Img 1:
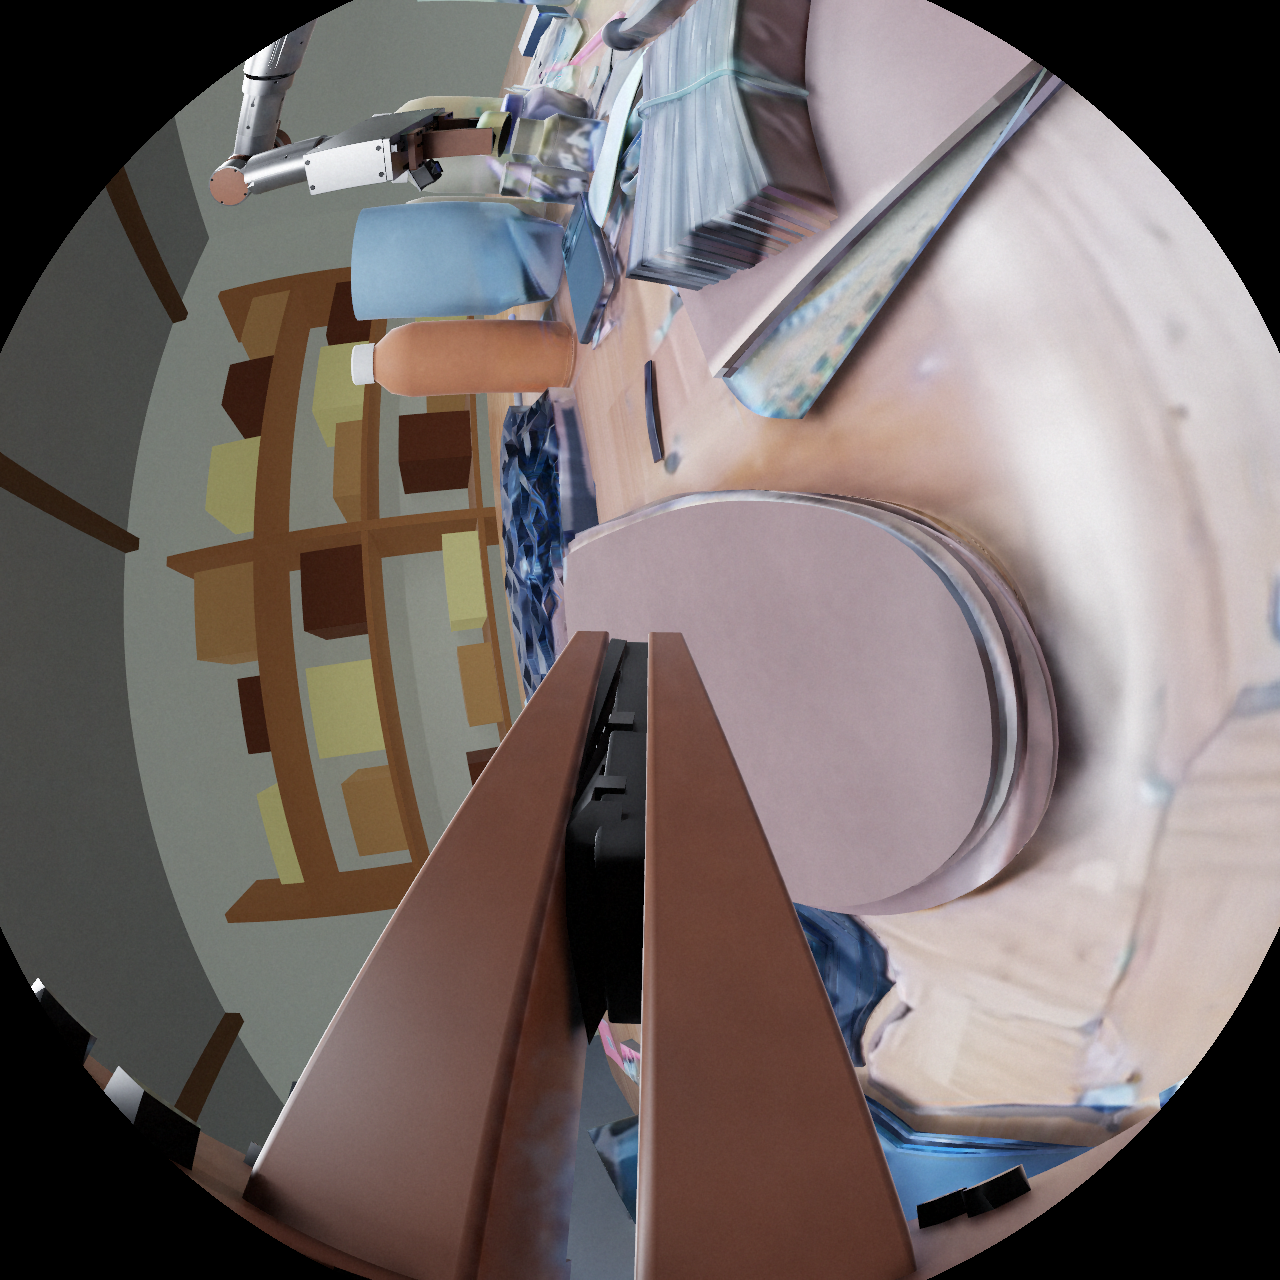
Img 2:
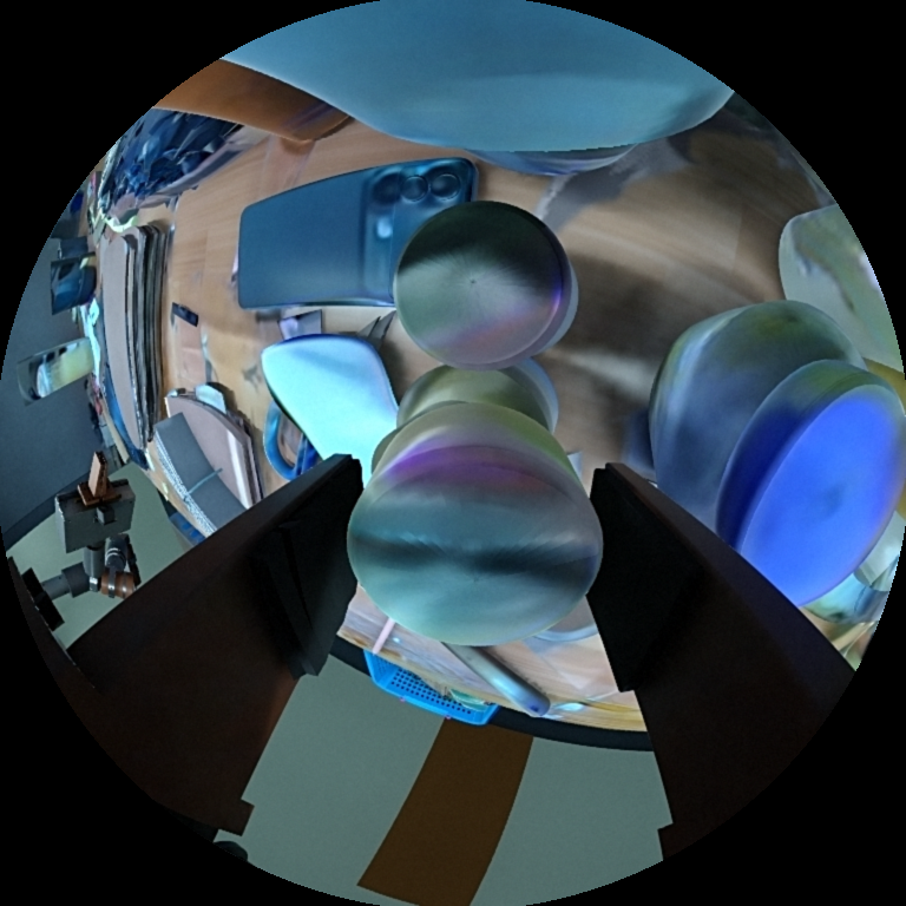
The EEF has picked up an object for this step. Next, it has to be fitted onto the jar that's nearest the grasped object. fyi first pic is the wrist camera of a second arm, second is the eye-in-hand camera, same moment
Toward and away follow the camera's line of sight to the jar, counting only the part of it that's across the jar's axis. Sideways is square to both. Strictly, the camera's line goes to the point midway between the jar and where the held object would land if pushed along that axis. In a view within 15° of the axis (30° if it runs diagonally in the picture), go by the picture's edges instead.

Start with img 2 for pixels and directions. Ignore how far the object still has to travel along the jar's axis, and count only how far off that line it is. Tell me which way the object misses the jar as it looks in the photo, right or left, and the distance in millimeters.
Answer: Right, 10.8 millimeters

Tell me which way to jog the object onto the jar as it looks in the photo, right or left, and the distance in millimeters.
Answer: Left, 10.8 millimeters

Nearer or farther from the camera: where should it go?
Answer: farther

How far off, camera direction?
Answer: 9.1 mm too close to the camera.

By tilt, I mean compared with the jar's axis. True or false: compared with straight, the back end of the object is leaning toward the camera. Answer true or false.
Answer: true

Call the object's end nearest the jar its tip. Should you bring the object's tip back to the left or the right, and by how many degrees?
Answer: The right, 13°

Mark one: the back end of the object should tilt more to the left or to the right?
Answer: left
